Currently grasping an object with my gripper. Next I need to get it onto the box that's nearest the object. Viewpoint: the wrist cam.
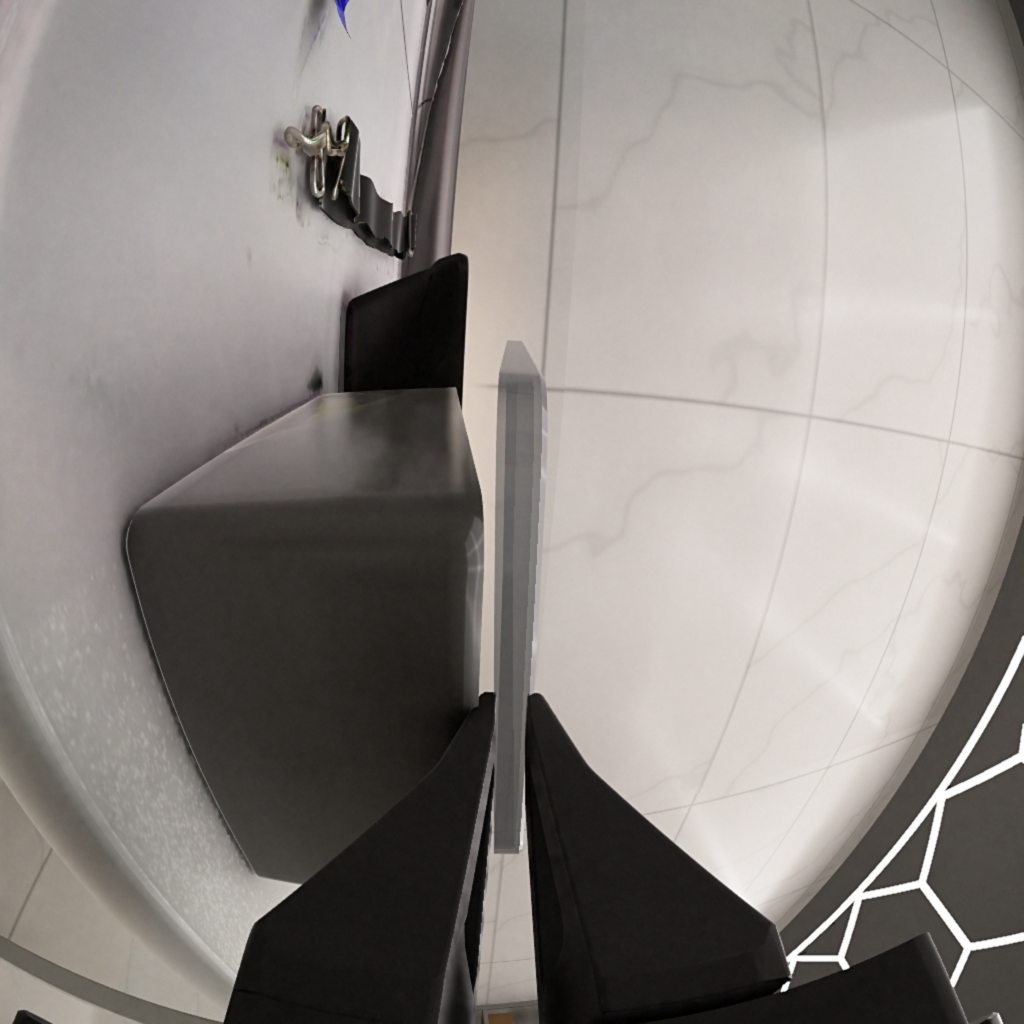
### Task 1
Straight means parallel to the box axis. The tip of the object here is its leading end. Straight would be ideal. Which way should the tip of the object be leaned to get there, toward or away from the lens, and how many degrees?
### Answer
Toward the lens, 8°

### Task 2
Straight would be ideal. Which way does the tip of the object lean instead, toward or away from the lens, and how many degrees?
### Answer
Away from the lens, 8°

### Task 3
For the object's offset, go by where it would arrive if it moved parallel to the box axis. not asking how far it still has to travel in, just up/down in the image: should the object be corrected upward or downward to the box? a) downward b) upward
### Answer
a

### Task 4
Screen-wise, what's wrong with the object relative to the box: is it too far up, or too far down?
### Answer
It's too far up on the screen.
